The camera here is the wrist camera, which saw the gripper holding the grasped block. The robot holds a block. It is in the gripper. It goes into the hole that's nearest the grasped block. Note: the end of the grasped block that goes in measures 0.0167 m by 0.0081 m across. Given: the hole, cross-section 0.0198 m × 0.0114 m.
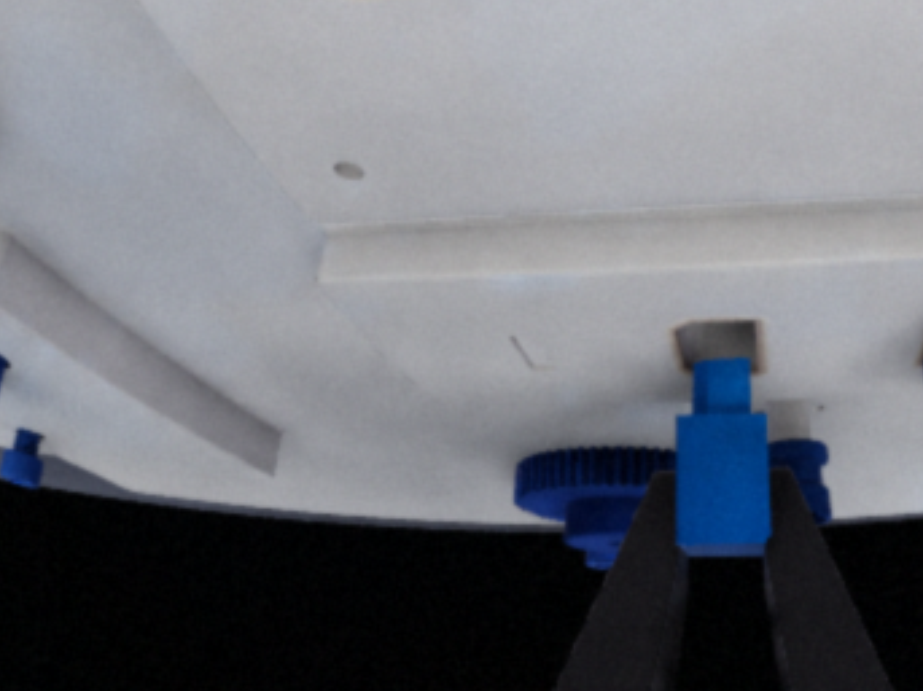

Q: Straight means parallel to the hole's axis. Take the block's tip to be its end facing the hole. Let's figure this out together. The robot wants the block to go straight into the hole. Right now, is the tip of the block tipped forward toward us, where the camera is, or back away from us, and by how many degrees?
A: Forward toward us, 4 degrees.

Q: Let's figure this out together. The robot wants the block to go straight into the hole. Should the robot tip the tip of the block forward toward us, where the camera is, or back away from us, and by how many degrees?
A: Back away from us, 4 degrees.

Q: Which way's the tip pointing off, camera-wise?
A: Toward the camera.
